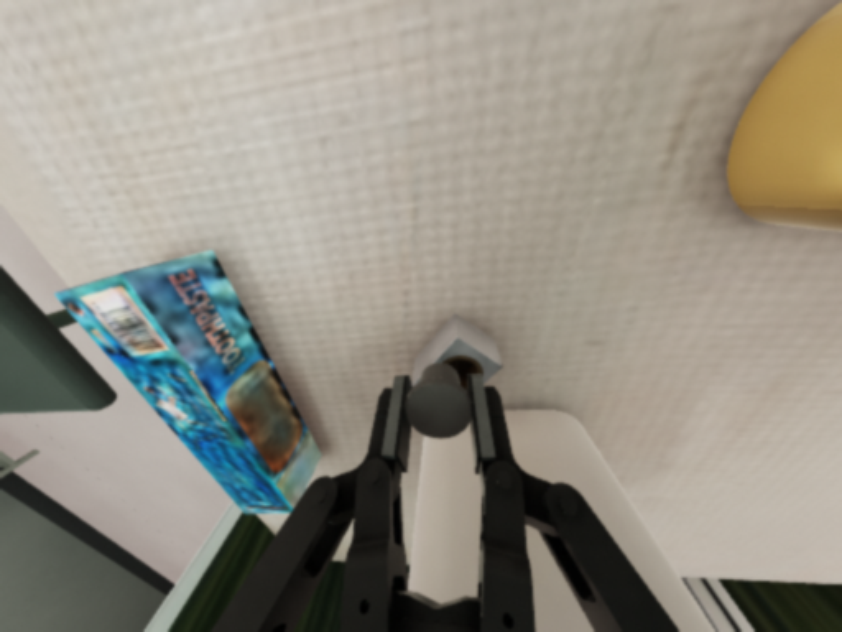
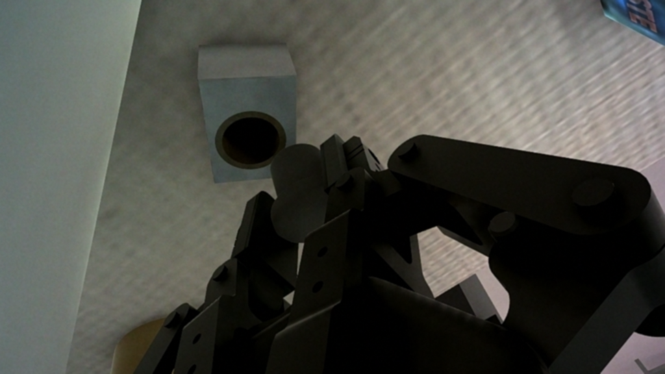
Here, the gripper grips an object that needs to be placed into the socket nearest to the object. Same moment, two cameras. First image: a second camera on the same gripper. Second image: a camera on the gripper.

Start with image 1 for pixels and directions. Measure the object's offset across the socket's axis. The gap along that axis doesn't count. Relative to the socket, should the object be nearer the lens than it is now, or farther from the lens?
Farther
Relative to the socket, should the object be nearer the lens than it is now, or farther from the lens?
Farther
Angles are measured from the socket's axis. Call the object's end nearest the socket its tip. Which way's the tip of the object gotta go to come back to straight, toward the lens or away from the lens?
Toward
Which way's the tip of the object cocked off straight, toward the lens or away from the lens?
Away
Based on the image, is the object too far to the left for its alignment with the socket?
Yes
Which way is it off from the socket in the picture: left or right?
Left
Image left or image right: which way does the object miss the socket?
Image left
